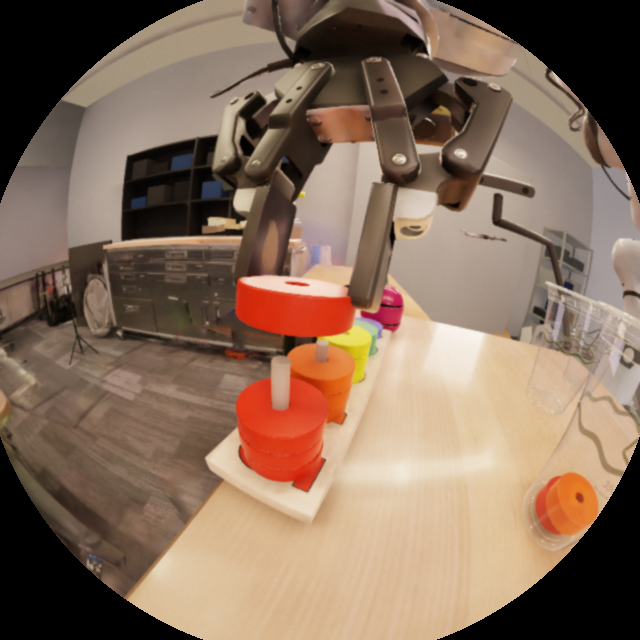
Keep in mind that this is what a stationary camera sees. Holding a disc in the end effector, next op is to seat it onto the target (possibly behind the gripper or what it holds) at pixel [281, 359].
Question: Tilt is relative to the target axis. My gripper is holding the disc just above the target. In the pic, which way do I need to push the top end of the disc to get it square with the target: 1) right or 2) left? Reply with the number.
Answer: 2
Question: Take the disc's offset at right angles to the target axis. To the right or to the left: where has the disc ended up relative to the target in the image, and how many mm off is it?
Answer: To the right, 4 mm
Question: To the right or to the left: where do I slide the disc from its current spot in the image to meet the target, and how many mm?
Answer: To the left, 4 mm
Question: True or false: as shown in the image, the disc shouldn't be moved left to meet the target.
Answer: False
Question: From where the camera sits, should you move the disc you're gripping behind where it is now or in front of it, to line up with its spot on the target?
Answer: Behind
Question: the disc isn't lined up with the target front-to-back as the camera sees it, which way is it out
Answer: forward, toward the camera
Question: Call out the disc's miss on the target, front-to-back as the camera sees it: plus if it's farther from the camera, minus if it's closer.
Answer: -2 mm
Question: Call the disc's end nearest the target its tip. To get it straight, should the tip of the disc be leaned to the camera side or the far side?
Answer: Lean it 5.2° to the far side.
